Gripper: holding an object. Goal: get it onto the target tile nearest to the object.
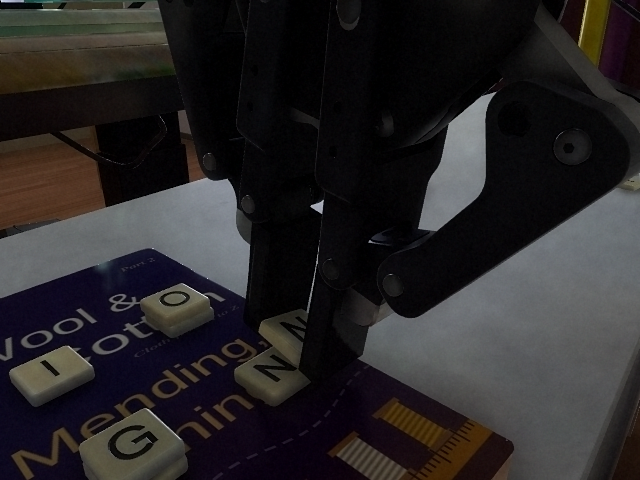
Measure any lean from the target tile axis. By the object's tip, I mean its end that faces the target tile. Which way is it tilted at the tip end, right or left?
left
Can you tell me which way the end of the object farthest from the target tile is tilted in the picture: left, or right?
Right
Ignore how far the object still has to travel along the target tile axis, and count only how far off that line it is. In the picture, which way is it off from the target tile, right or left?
right
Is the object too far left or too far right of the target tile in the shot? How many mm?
Right, 7.3 mm
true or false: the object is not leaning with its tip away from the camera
false
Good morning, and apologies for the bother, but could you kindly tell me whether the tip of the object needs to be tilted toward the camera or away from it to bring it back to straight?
Toward
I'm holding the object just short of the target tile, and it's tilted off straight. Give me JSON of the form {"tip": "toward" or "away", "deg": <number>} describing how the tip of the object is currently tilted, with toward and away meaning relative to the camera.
{"tip": "away", "deg": 2}
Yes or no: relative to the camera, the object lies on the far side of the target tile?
Yes
